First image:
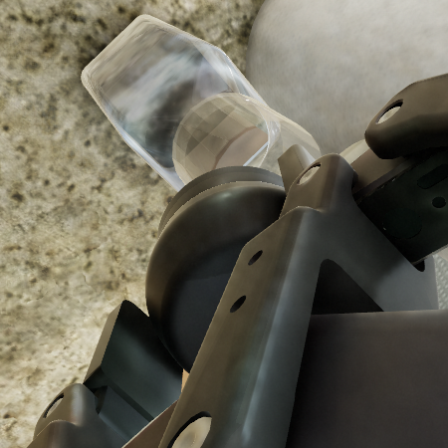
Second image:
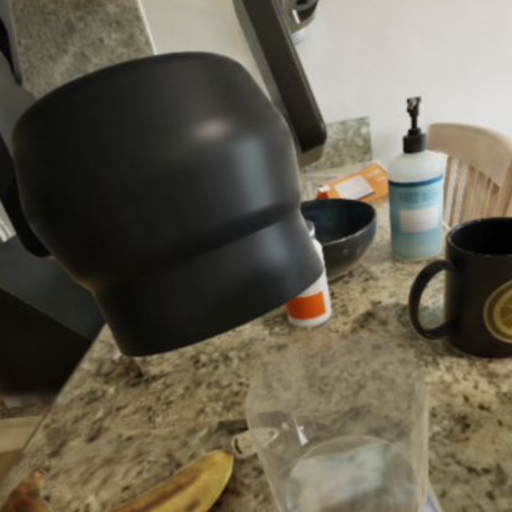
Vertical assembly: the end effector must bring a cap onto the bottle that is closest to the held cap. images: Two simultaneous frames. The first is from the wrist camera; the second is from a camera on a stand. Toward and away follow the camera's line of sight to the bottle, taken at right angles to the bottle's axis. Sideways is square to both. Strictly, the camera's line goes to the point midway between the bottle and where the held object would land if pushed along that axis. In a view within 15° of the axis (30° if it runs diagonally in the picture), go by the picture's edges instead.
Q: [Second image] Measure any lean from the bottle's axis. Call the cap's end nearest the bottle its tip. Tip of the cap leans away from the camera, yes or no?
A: No
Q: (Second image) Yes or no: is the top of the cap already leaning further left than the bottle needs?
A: yes
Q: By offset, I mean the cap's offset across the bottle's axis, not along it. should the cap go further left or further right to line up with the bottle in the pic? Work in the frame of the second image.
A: further right
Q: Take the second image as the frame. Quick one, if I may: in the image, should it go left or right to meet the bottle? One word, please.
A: right
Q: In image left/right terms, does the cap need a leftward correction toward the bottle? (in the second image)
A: No
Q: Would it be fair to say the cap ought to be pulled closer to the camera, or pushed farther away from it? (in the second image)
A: pulled
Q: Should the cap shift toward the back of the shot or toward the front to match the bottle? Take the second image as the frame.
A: Toward the front
